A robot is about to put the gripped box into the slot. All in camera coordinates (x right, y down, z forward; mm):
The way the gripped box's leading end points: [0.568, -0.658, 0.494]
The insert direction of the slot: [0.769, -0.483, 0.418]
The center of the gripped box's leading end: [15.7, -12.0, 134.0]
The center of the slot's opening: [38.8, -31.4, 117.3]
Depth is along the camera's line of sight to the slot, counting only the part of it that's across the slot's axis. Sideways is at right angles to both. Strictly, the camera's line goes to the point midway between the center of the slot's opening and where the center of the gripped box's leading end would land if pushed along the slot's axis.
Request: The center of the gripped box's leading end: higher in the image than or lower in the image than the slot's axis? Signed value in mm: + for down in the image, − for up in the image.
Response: 5
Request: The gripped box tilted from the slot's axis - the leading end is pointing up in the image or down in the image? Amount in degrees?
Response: 15° up
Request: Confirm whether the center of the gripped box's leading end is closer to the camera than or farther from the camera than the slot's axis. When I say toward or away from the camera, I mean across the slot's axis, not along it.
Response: farther
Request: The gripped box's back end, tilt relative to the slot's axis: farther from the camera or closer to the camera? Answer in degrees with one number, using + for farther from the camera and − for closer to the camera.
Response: -7
